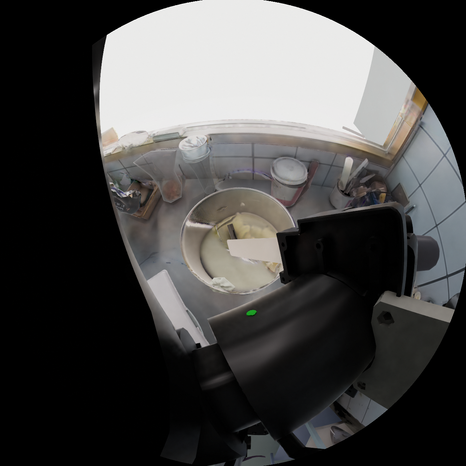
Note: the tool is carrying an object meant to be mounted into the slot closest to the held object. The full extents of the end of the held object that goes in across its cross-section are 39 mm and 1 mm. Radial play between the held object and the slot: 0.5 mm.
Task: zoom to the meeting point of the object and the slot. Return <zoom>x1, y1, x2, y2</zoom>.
<zoom>190, 200, 290, 300</zoom>
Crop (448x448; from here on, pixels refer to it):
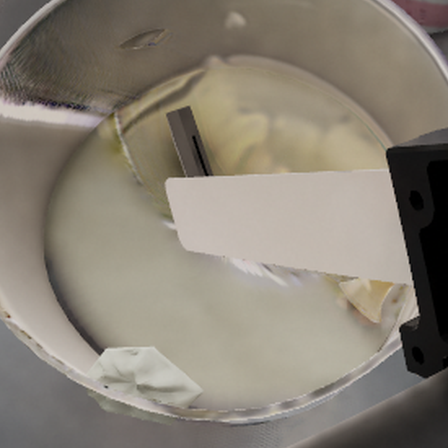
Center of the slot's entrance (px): (204, 170)
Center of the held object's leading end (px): (173, 214)
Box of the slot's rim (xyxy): [191, 135, 217, 204]
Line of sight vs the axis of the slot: 27°
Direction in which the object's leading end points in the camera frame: [-0.44, 0.05, 0.90]
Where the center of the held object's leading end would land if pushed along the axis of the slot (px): (166, 214)
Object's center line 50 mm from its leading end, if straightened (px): (218, 212)

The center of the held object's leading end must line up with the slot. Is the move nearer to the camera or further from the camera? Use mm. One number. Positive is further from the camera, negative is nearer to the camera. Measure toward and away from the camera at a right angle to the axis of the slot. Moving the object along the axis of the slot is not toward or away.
25

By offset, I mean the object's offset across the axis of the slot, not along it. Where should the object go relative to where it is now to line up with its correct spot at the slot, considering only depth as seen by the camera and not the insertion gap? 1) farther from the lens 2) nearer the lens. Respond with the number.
1

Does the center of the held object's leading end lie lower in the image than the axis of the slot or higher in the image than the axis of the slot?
Lower

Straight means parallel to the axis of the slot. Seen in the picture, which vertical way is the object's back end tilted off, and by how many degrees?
Down, 3°

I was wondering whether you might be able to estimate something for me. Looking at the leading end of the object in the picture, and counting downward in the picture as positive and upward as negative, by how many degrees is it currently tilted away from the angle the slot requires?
-3°

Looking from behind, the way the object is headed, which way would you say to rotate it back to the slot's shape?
Counterclockwise.

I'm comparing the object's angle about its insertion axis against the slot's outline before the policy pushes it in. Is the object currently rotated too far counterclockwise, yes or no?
No.
